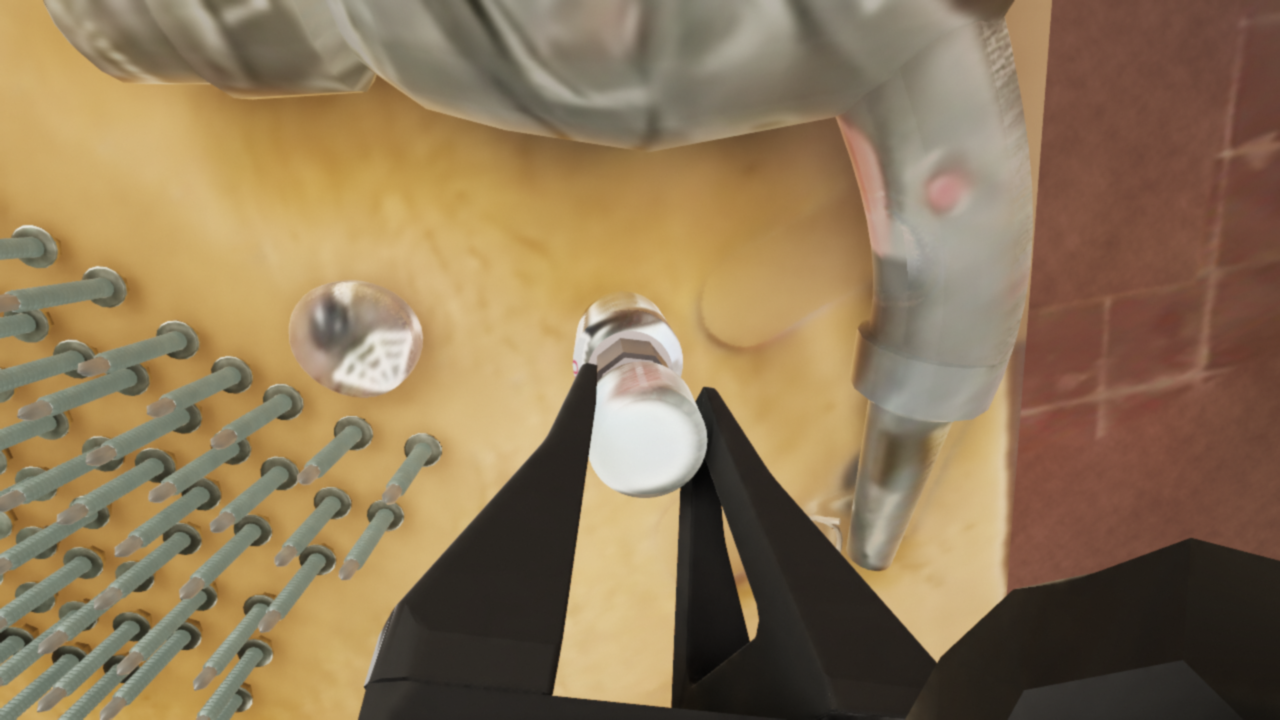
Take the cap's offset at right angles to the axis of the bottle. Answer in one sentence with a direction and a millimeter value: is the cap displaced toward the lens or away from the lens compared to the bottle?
It is displaced 3 mm away from the lens.

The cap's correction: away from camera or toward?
Toward the camera.
